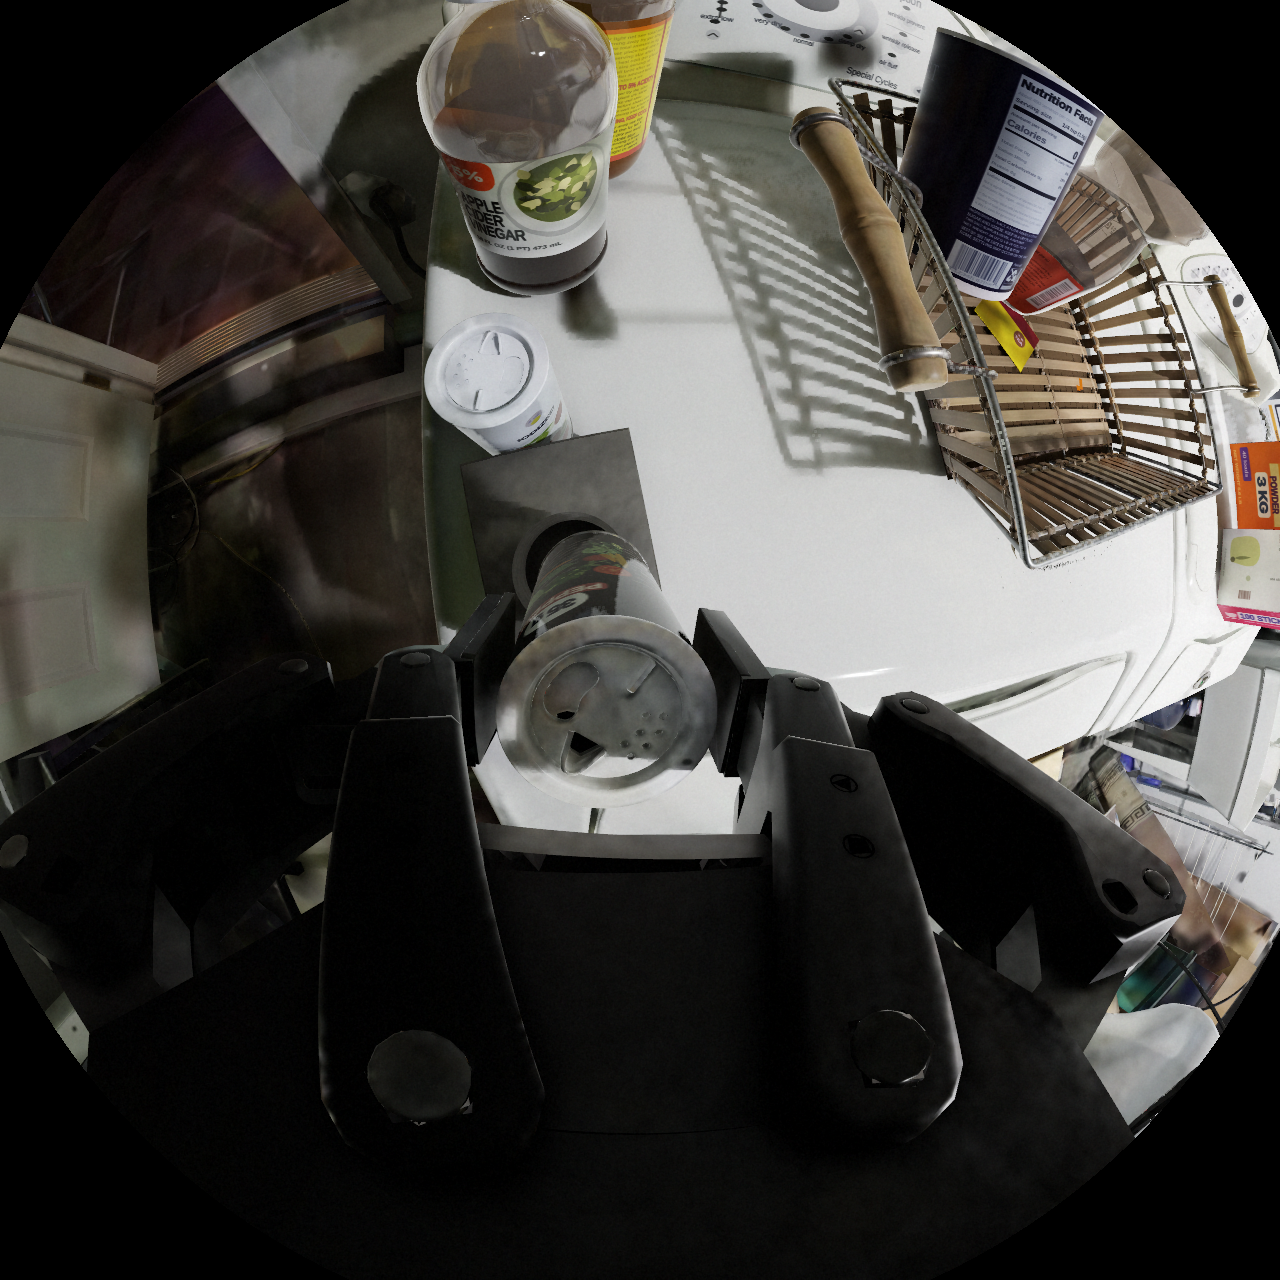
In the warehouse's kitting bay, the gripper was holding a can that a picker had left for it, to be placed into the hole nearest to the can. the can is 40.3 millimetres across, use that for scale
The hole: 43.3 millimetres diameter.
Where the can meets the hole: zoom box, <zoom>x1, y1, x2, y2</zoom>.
<zoom>360, 380, 760, 780</zoom>
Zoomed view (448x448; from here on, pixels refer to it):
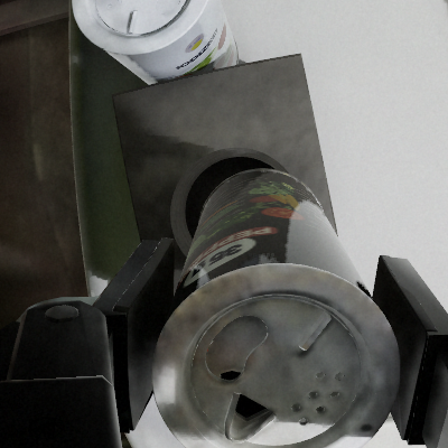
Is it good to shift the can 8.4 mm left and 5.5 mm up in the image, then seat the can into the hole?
No. Tilt the can's back end 12 degrees up in the image, pivoting on its leading end. Then make that move, and guide it straight in.
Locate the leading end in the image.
(262, 231)
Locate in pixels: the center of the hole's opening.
(236, 213)
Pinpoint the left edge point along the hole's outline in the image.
(170, 215)
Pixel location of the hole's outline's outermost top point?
(235, 147)
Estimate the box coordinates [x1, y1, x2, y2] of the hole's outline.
[170, 147, 302, 279]
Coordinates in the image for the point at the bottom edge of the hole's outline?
(237, 279)
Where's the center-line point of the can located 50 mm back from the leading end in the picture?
(267, 289)
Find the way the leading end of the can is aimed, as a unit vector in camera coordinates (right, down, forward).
[-0.11, -0.37, 0.92]
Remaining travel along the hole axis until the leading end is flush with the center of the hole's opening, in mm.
Can't tell exactly when looking along the axis: probably 3 to 21 mm. A look from the side would help.
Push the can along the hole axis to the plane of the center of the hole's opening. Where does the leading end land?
(262, 230)
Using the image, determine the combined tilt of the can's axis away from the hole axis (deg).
12 degrees
